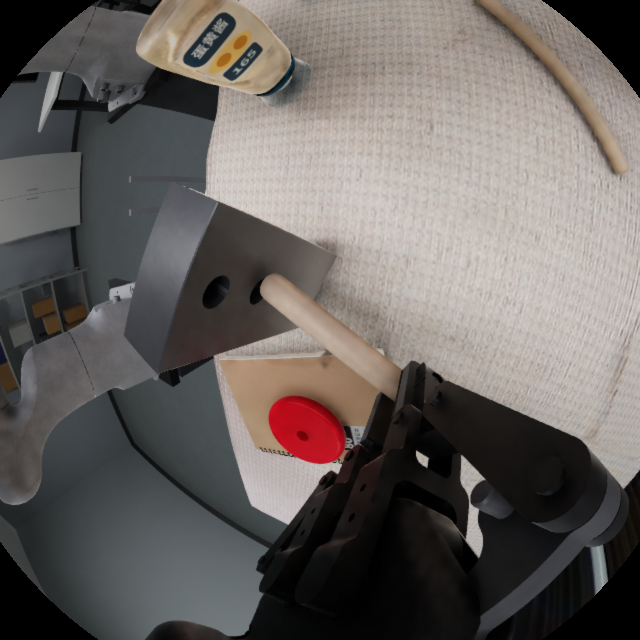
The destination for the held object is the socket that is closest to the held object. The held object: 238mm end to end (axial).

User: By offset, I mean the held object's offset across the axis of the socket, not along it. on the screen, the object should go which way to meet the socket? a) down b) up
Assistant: a
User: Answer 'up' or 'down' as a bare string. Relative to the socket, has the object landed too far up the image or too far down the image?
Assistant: up
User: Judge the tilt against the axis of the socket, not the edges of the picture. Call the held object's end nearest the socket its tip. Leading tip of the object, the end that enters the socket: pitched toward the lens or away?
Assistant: Toward the lens
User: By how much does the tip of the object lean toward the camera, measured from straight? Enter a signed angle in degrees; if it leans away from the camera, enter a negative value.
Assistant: 5°
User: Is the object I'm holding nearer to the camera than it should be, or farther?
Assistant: It's nearer than it should be.
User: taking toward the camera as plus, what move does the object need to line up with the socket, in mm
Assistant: -5.9 mm
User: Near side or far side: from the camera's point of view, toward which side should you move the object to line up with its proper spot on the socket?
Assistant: Far side
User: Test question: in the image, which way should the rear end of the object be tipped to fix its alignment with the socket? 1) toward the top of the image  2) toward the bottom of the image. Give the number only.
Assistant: 1
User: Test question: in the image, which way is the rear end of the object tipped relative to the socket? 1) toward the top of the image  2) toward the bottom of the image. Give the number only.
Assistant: 2
